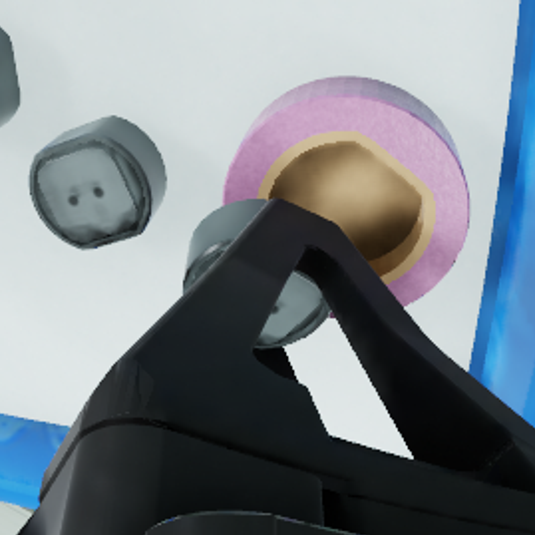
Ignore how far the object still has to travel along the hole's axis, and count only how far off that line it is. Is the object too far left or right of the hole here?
left

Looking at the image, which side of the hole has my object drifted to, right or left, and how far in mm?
Left, 14.7 mm

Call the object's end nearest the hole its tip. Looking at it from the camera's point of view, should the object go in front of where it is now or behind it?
front

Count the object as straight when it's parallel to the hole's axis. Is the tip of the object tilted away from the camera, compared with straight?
No

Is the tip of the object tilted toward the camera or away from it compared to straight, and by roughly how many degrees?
Toward the camera, 9.2°

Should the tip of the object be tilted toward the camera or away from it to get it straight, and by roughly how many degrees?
Away from the camera, 9.2°

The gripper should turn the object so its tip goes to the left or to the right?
So the tip goes to the right.

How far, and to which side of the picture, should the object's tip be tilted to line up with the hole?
8.6° to the right
